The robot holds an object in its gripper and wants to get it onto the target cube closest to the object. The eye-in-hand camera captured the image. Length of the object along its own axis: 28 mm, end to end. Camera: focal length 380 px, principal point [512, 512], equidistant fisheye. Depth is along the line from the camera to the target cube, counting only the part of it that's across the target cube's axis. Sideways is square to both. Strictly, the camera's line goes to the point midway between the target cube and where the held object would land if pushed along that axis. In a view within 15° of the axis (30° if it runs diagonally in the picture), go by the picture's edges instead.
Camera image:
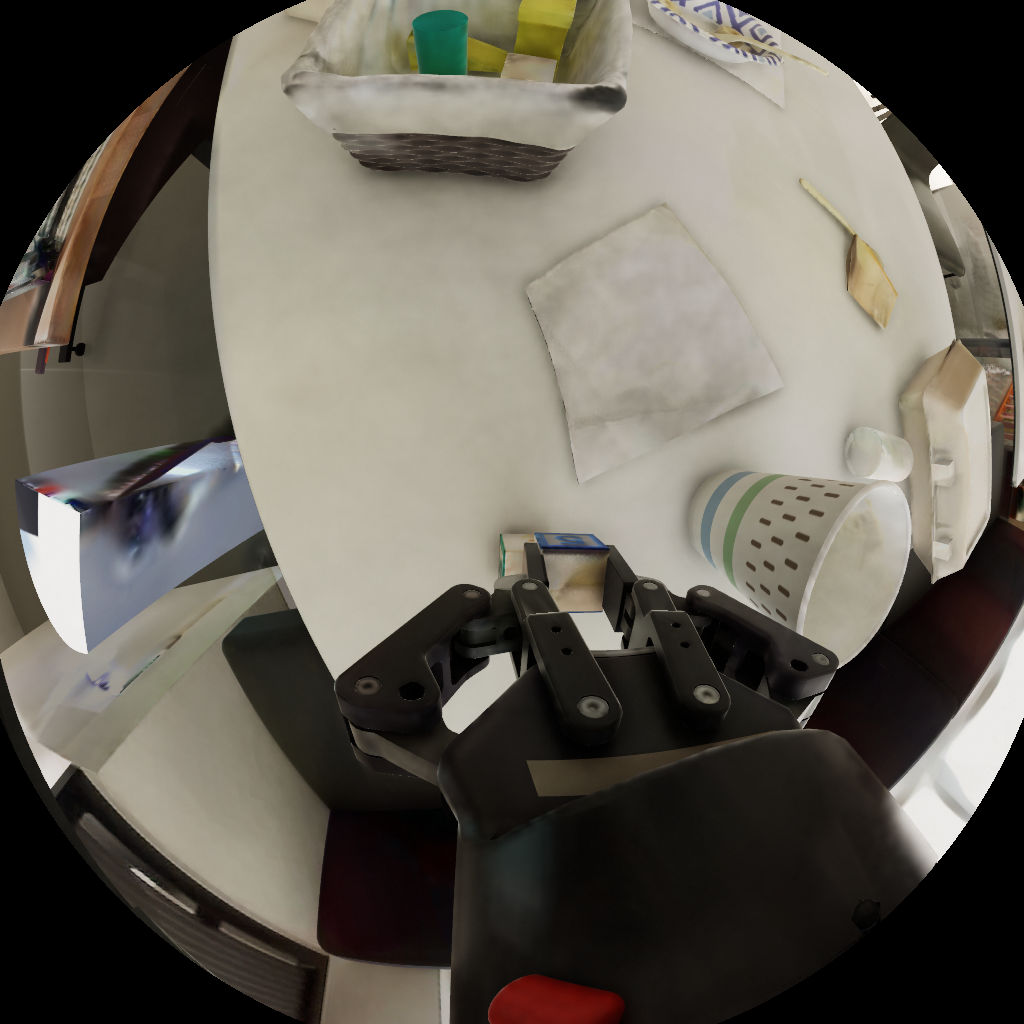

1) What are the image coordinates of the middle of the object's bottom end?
[562, 562]

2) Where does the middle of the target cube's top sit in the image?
[531, 578]

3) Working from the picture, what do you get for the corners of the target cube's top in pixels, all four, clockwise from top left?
[503, 551], [562, 551], [557, 604], [501, 604]

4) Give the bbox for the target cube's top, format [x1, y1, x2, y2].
[501, 551, 562, 604]

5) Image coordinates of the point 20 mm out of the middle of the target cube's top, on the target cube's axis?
[537, 597]

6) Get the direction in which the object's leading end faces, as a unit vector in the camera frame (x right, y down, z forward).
[-0.04, -0.15, 0.99]

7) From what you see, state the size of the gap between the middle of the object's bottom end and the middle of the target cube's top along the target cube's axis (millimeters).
4 mm

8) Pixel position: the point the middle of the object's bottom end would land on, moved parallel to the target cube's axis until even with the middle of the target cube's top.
[560, 558]

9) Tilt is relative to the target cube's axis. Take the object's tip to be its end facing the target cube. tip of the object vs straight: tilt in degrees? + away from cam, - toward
+7°

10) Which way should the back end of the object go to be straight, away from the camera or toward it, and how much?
Away from the camera, 7 degrees.

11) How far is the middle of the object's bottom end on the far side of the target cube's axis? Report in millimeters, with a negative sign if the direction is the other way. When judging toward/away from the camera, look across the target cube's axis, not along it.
-3

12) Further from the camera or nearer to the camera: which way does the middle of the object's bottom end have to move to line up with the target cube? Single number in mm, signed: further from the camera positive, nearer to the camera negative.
3

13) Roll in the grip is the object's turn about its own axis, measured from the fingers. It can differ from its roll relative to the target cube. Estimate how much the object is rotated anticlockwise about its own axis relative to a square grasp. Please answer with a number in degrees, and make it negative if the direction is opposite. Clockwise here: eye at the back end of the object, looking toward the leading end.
0

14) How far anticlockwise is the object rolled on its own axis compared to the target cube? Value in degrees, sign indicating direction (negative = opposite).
0

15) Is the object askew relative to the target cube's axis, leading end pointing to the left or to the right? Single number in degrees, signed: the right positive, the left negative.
1

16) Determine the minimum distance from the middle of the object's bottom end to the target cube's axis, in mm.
17 mm
